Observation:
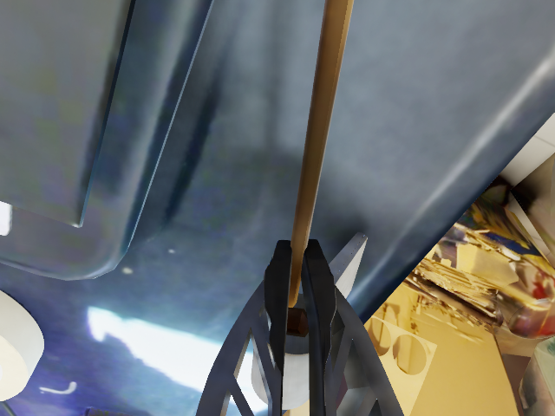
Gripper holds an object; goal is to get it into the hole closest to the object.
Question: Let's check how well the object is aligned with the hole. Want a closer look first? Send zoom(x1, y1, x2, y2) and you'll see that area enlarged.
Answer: zoom(200, 230, 360, 390)
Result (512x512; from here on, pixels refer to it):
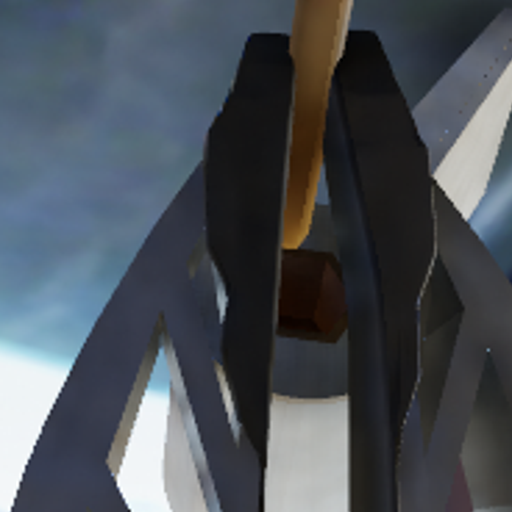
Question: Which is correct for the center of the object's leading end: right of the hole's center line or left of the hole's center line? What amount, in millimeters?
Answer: left, 2.8 mm
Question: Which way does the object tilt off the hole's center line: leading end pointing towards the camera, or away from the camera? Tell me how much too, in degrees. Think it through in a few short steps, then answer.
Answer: If it were straight, the object would be seen about 39° from end-on
It's seen about 32° from end-on
Its tail end leans 39 - 32 = 7° towards the camera, so its leading end points away from the camera
Answer: away, 7°
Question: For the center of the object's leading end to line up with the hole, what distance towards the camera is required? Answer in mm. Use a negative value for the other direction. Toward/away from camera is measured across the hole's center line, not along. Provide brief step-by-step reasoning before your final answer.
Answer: Leading end at (286, 230), hole at (301, 292)
Gap along the axis ≈ 2.8 mm
Pushed straight in, it lands at (283, 246)
Its miss has a component of 41.0 px away from the camera
Scale that way ≈ 7.69 px/mm
Offset = 41.0 / 7.69 = 5.3 mm
Answer: +5.3
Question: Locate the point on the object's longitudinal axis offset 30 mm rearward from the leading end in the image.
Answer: (315, 53)
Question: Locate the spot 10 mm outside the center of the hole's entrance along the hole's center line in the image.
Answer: (313, 231)
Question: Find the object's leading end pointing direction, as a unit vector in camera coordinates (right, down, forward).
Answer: [-0.07, 0.69, 0.72]
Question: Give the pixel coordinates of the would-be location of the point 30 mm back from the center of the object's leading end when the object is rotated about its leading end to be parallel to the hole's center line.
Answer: (323, 21)
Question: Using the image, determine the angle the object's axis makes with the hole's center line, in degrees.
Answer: 8°
